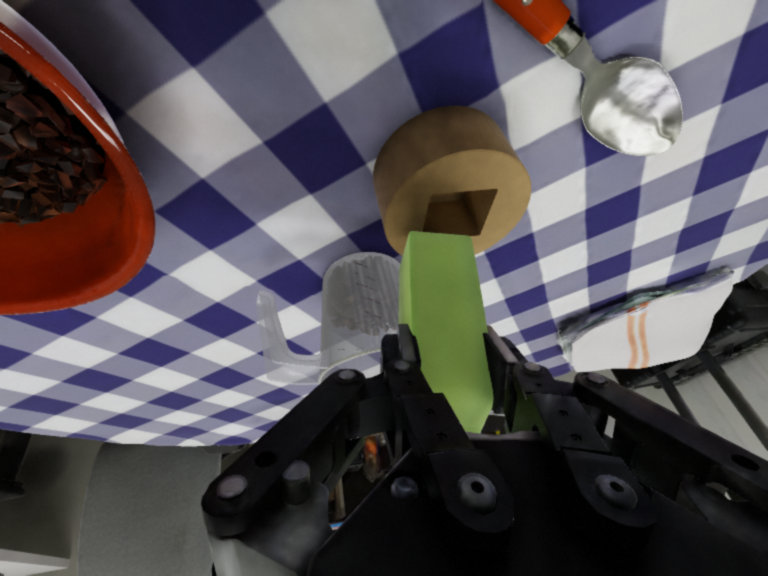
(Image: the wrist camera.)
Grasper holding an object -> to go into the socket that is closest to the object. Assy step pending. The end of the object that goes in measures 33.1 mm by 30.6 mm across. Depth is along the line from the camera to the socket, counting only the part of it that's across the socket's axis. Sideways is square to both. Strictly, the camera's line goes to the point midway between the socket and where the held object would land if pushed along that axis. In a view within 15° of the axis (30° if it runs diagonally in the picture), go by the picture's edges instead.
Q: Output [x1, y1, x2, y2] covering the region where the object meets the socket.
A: [290, 130, 630, 470]
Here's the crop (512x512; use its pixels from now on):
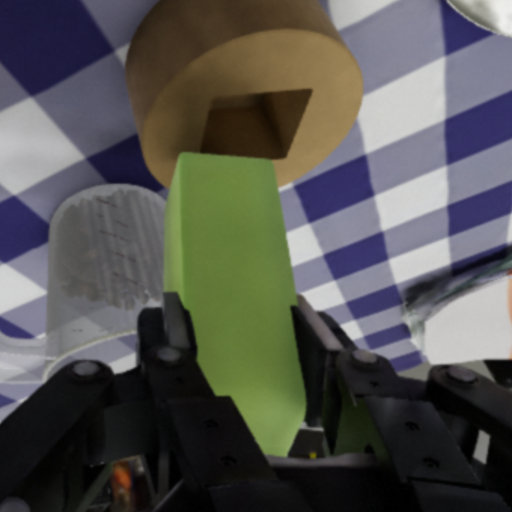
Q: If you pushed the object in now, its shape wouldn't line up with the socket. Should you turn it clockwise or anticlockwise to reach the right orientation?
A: Turn it anticlockwise.
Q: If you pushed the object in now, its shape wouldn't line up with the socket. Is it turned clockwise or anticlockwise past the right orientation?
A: It's turned clockwise past it.
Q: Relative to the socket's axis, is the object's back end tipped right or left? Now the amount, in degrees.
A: Left, 10.1°
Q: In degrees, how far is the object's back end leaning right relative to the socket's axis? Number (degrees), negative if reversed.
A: -10.1
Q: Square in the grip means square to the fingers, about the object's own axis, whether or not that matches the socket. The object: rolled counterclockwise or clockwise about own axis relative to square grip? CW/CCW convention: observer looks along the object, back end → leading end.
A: Clockwise
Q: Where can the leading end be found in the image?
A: (216, 180)
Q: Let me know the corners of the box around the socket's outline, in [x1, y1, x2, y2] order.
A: [197, 88, 313, 167]
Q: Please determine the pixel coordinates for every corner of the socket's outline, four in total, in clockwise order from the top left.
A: (210, 96), (313, 88), (287, 158), (197, 167)
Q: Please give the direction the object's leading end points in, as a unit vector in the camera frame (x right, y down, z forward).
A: [0.00, -0.83, 0.56]
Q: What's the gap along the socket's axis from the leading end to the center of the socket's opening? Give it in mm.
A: 19 mm
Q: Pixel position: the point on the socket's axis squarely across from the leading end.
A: (267, 167)
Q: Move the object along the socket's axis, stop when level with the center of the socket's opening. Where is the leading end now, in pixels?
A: (203, 142)
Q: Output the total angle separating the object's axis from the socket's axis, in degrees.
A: 10.3°
